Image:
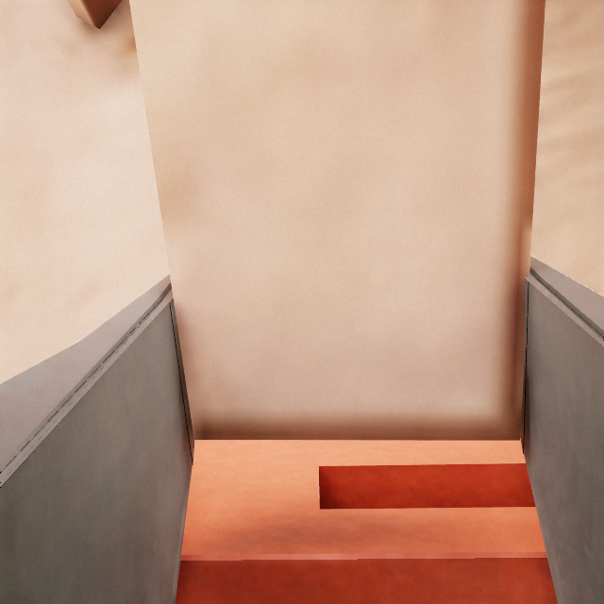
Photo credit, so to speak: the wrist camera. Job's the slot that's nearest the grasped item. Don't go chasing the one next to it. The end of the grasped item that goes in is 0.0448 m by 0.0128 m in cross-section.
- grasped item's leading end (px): (353, 428)
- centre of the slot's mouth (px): (462, 484)
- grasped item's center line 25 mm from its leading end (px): (347, 253)
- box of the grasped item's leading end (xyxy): [194, 411, 520, 447]
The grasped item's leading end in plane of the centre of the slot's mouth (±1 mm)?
no
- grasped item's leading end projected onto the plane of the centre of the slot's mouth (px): (355, 533)
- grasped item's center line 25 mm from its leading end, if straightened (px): (350, 253)
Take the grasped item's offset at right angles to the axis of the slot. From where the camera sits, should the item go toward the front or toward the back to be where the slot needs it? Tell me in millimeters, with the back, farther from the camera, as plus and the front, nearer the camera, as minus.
+19.0 mm
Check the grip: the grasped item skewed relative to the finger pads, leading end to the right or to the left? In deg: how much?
1° left
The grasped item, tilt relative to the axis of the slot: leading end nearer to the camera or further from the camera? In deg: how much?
1° nearer
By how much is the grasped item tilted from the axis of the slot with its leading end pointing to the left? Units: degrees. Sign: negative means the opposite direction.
-1
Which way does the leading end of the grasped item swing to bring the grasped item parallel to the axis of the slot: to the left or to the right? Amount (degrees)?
1° left
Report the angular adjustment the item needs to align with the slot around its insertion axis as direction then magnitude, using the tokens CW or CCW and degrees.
CCW 2
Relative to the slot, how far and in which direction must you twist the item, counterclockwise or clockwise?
Twist it 2° counterclockwise.
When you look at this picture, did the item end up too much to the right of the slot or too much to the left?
left
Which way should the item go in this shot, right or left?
It should go right.
